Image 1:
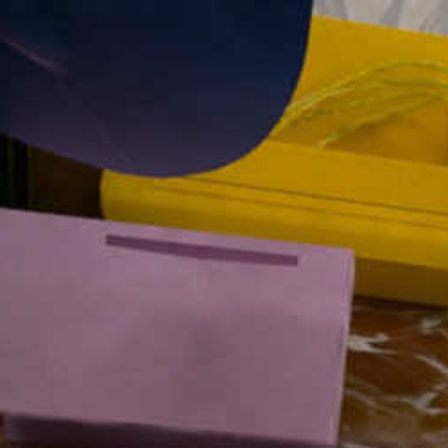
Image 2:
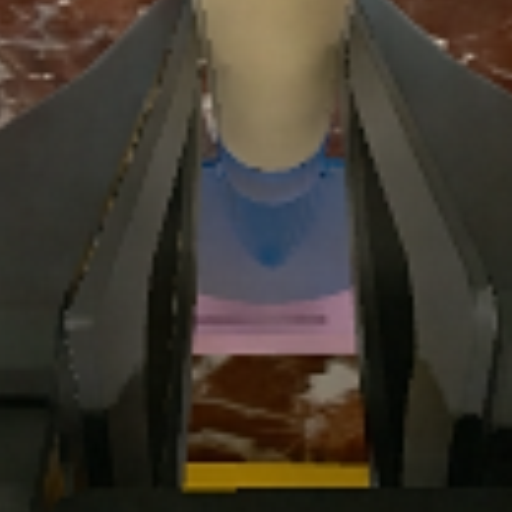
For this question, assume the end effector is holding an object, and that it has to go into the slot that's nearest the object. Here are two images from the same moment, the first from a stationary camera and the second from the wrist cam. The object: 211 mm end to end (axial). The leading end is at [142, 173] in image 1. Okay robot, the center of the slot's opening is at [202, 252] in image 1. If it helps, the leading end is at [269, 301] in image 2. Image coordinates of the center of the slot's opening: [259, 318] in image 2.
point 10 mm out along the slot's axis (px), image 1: [190, 238]
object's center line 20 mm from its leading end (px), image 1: [92, 109]
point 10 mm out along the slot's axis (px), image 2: [259, 307]
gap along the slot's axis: 29.8 mm
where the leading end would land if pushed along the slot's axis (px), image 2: [271, 335]
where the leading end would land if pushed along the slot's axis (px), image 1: [189, 230]

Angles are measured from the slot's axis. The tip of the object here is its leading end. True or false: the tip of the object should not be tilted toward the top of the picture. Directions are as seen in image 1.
False

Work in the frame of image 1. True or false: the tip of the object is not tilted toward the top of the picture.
True

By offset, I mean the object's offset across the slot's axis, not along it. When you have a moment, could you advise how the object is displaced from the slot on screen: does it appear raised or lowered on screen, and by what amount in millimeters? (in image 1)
Raised, 4.3 mm
